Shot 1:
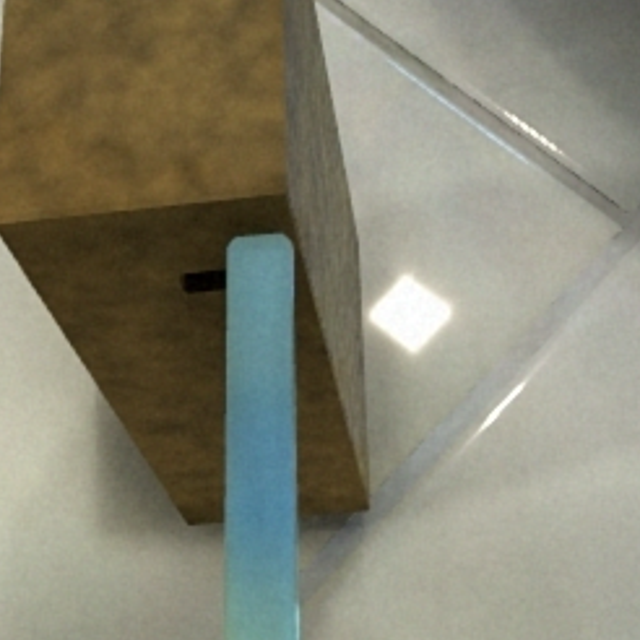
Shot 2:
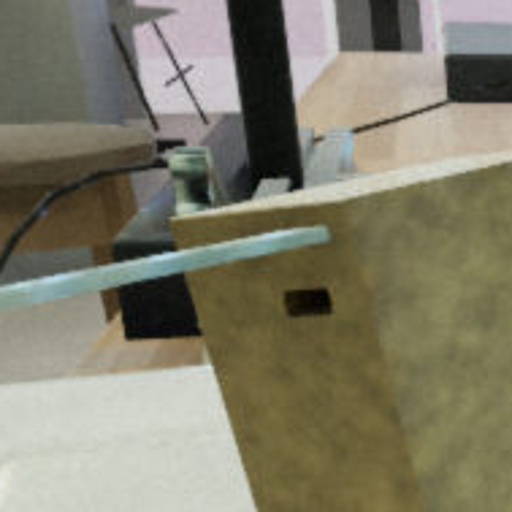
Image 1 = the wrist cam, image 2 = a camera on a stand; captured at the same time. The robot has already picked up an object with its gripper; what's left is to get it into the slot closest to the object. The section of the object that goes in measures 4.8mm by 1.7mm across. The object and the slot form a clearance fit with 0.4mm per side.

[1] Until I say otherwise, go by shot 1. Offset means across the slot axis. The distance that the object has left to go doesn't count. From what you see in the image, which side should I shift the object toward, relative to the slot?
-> The left

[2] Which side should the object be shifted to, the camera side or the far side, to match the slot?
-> The far side, 7.4 mm.

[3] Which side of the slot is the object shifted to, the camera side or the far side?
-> The camera side, 7.4 mm.
